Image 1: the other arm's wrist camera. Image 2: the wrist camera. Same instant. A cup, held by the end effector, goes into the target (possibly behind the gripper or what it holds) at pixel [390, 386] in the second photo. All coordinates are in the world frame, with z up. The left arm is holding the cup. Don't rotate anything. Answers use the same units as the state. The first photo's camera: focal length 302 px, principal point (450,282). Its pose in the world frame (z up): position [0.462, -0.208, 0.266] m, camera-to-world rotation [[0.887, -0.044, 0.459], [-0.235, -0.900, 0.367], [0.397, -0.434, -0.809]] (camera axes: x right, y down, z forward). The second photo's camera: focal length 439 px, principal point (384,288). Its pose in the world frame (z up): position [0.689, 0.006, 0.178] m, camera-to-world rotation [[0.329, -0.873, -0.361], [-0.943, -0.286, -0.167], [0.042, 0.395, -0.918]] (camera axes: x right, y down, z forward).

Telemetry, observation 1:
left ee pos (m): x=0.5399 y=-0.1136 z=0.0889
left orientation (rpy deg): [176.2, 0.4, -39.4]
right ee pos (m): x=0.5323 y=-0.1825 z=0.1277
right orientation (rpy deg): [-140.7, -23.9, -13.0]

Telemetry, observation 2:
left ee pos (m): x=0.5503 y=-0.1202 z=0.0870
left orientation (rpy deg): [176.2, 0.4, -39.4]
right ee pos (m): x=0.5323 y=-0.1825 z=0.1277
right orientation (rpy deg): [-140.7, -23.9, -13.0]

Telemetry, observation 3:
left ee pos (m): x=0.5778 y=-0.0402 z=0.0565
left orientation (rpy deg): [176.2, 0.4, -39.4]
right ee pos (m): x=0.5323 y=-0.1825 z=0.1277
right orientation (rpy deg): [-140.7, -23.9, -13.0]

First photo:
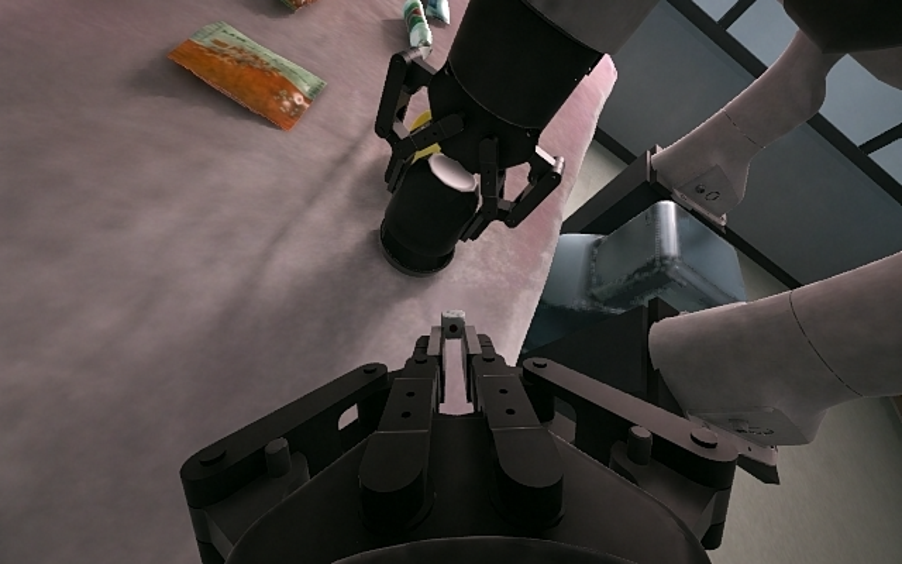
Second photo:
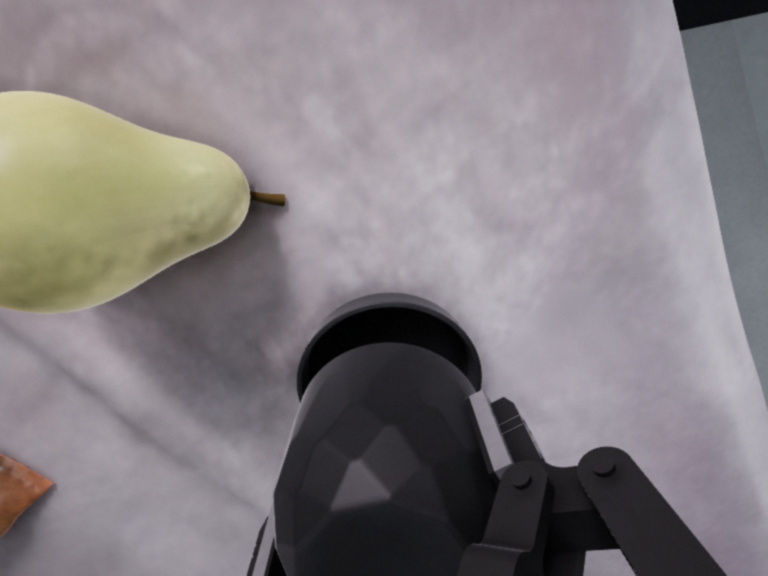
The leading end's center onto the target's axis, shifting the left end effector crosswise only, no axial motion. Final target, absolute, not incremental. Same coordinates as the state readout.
x=0.5827 y=-0.0396 z=0.0565
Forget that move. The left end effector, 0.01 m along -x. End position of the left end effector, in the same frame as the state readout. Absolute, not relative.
x=0.5678 y=-0.0402 z=0.0565
